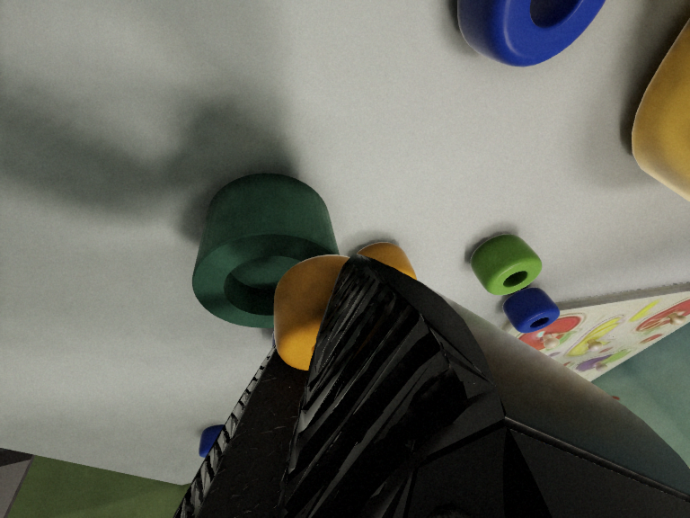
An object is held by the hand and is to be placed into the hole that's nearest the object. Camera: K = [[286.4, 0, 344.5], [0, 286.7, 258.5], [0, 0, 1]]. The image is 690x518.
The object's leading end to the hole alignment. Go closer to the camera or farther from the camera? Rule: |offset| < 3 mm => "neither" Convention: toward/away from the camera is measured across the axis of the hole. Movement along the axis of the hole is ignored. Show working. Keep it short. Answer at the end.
Leading end at (325,285), hole at (273,288)
Gap along the axis ≈ 8.8 mm
Pushed straight in, it lands at (320,263)
Its miss has a component of 20.4 px closer to the camera
Scale that way ≈ 2.15 px/mm
Offset = 20.4 / 2.15 = 9.5 mm
Answer: farther

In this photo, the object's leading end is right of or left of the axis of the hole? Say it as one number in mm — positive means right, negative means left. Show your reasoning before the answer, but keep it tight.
Leading end at (325,285), hole at (273,288)
Gap along the axis ≈ 8.8 mm
Pushed straight in, it lands at (320,263)
Its miss has a component of 49.9 px right
Scale that way ≈ 3.3 px/mm
Offset = 49.9 / 3.3 = 15.1 mm
Answer: 15.1

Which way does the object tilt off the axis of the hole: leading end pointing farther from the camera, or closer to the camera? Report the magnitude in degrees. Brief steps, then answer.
Leading end at (325,285)
10 mm back along its center line: (330,316)
If it were straight, that would be at (330,315)
The difference has a component of 0.2 px farther from the camera
At about 2.19 px/mm, that's 0.2 / 2.19 = 0.1 mm
Its back end leans asin(0.1 / 10) = 1° that way, so its leading end points closer to the camera
Answer: 1° closer

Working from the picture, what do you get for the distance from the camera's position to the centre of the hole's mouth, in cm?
9.3 cm

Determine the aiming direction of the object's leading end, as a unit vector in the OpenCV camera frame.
[-0.18, -0.72, 0.67]
